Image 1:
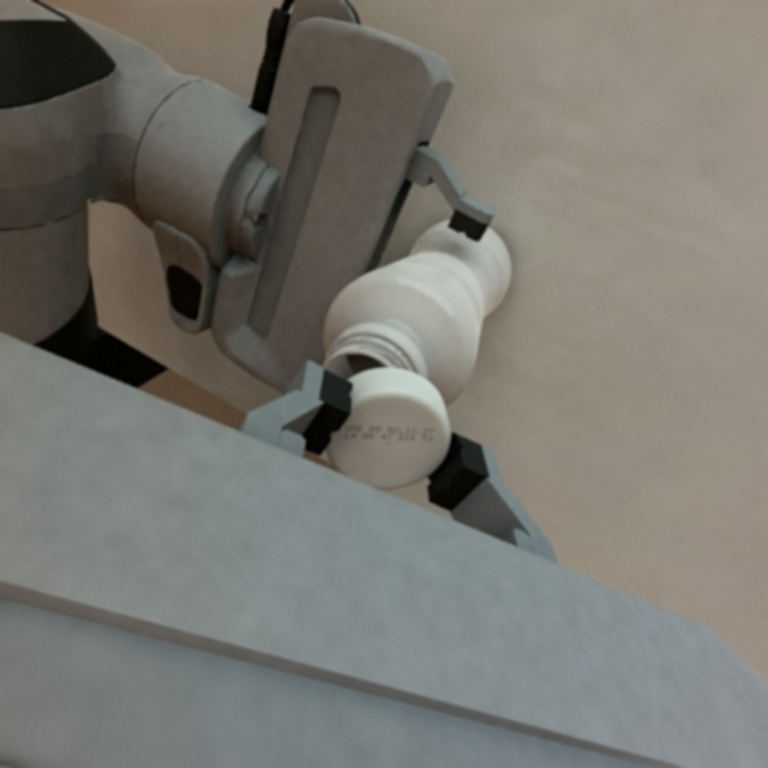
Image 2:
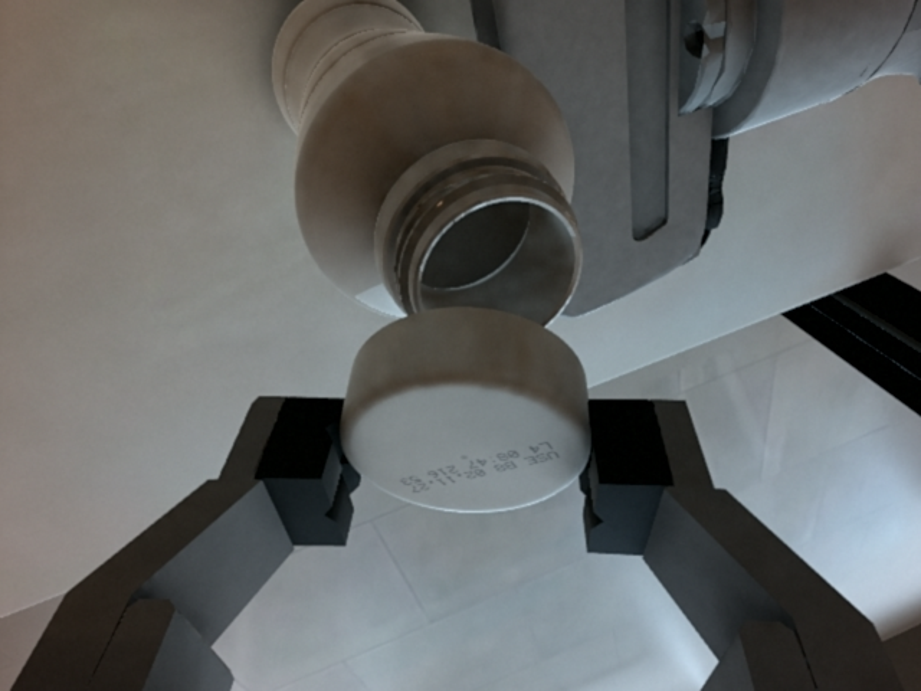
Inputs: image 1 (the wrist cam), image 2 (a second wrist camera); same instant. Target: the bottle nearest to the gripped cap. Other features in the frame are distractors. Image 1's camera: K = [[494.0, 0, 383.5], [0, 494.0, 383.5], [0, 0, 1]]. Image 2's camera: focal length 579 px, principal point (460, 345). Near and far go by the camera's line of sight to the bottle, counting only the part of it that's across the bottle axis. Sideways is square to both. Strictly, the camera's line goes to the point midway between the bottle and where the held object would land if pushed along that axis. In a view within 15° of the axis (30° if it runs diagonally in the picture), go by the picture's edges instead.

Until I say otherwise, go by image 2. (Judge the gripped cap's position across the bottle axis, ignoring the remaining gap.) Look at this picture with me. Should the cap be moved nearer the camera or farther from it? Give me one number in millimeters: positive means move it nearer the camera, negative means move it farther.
+4.1 mm
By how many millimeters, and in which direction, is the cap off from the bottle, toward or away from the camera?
4.1 mm away from the camera
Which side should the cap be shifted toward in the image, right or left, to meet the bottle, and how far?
Right, 14.6 mm
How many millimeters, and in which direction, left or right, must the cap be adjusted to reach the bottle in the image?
14.6 mm, right
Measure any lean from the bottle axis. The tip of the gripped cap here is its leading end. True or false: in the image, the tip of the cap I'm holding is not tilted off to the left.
True
